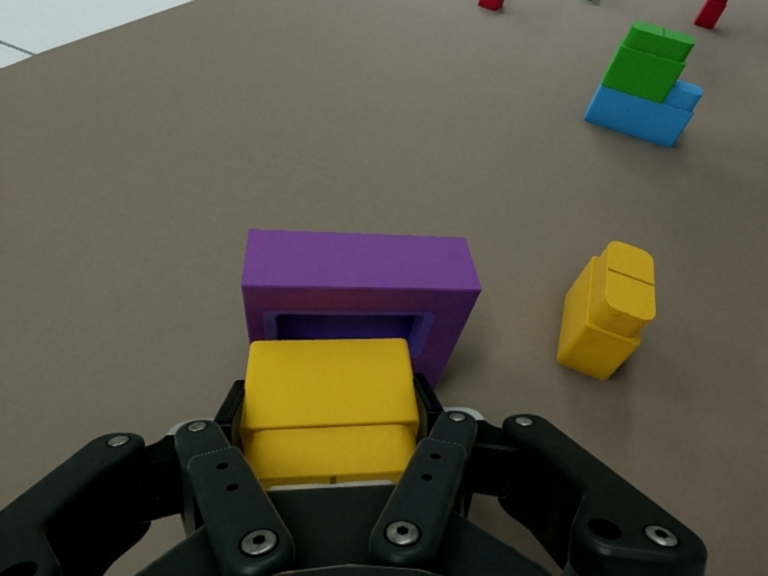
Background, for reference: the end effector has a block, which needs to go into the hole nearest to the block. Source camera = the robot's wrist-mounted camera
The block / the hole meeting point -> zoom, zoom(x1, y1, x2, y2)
zoom(90, 216, 450, 576)
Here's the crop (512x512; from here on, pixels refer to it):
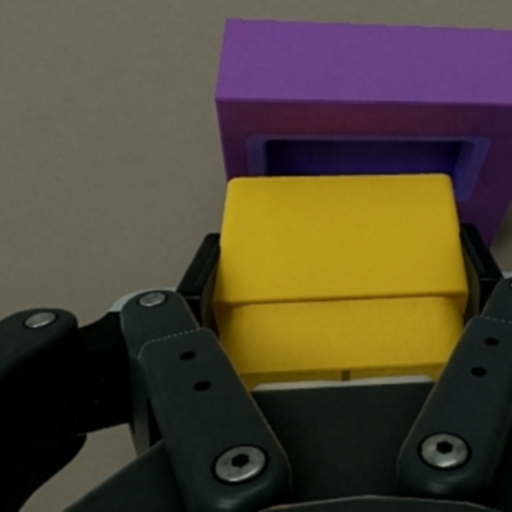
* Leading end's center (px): [341, 210]
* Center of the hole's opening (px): [368, 171]
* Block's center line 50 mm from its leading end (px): [344, 375]
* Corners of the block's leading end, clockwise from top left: [227, 176], [452, 172], [440, 240], [237, 246]
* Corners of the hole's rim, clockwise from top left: [262, 139], [476, 141], [457, 197], [265, 199]
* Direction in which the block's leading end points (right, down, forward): [-0.10, -0.65, 0.76]
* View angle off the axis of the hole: 56 deg
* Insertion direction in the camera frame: [-0.10, -0.76, 0.64]
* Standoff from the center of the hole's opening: 15 mm
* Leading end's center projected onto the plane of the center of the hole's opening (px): [340, 169]
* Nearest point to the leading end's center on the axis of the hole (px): [370, 212]
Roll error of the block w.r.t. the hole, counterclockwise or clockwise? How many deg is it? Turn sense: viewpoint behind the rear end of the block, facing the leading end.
Counterclockwise, 2 deg
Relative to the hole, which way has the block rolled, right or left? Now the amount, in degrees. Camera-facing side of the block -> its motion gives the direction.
Left, 2 deg
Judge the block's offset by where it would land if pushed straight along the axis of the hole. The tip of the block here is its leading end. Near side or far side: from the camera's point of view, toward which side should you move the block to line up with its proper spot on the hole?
Far side
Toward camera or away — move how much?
2 mm away from the camera.
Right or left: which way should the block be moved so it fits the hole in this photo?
right
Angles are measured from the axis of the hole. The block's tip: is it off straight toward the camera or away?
Away, by 9°.
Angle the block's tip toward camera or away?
toward
